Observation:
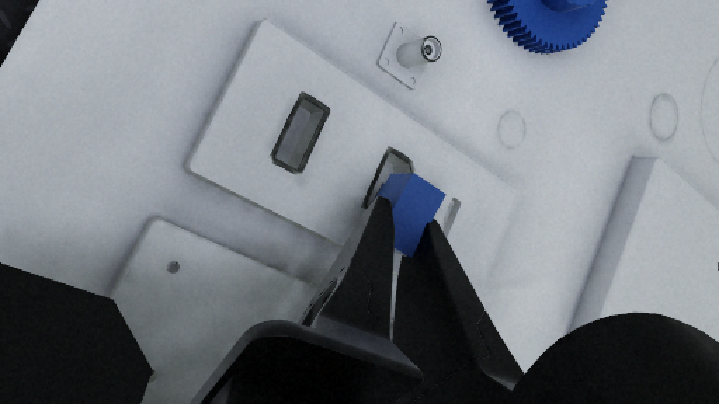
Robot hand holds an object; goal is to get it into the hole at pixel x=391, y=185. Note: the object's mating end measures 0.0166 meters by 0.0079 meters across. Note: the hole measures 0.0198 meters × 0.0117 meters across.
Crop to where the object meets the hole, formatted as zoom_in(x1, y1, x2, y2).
zoom_in(230, 130, 460, 360)
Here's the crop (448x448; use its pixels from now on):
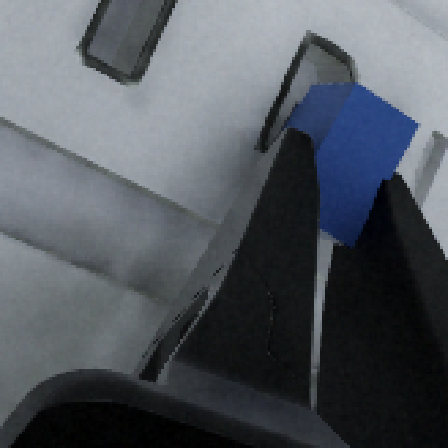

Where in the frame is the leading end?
(291, 156)

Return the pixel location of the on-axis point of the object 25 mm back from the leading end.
(351, 165)

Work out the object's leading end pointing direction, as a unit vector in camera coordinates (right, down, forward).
[-0.32, -0.03, 0.95]

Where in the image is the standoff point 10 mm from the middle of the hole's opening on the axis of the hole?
(346, 109)

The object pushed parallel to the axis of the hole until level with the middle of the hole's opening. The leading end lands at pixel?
(280, 154)

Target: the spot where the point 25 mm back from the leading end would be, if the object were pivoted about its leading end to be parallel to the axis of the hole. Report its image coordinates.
(379, 170)

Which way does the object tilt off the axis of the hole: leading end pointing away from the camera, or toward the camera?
Away

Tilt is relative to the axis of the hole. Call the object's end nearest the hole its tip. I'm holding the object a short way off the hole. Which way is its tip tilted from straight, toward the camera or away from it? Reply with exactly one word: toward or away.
away

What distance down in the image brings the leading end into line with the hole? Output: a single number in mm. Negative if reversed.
-9

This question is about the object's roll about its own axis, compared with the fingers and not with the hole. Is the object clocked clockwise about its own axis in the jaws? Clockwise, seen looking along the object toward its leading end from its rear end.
Yes

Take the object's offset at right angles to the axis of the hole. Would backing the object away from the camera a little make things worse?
No

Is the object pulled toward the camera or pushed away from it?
pulled

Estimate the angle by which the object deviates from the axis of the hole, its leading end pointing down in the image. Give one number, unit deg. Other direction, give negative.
0.8

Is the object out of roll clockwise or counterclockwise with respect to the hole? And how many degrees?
Clockwise, 4.8°

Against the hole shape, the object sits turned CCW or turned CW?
CW
